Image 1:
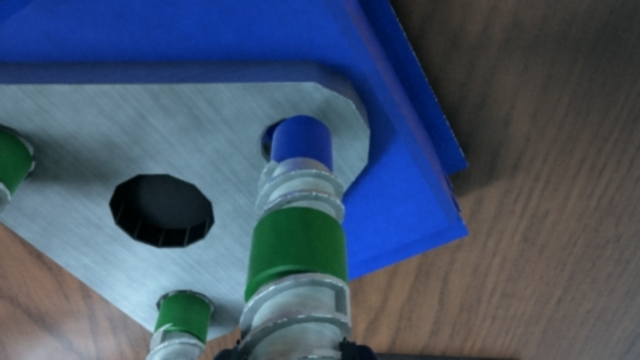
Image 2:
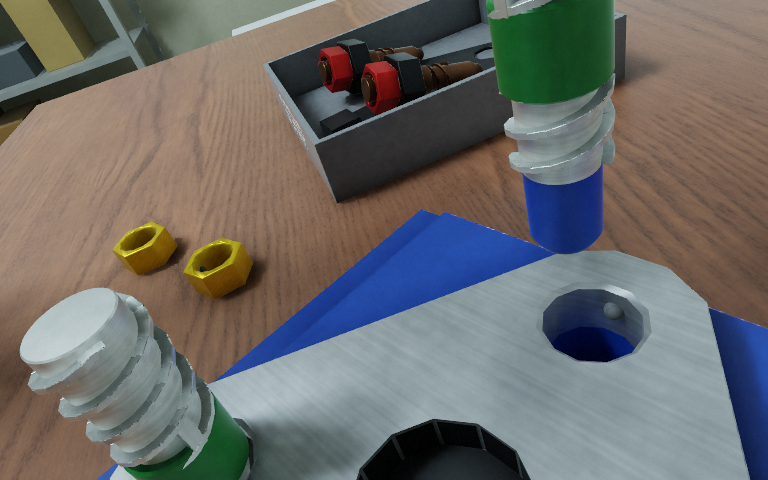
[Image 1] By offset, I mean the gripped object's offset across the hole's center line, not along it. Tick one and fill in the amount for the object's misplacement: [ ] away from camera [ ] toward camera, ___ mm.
Toward camera, 14.3 mm
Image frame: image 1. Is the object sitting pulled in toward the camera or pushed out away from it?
Pulled in toward the camera, 14.3 mm.
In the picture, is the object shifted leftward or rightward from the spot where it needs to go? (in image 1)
It's shifted rightward.
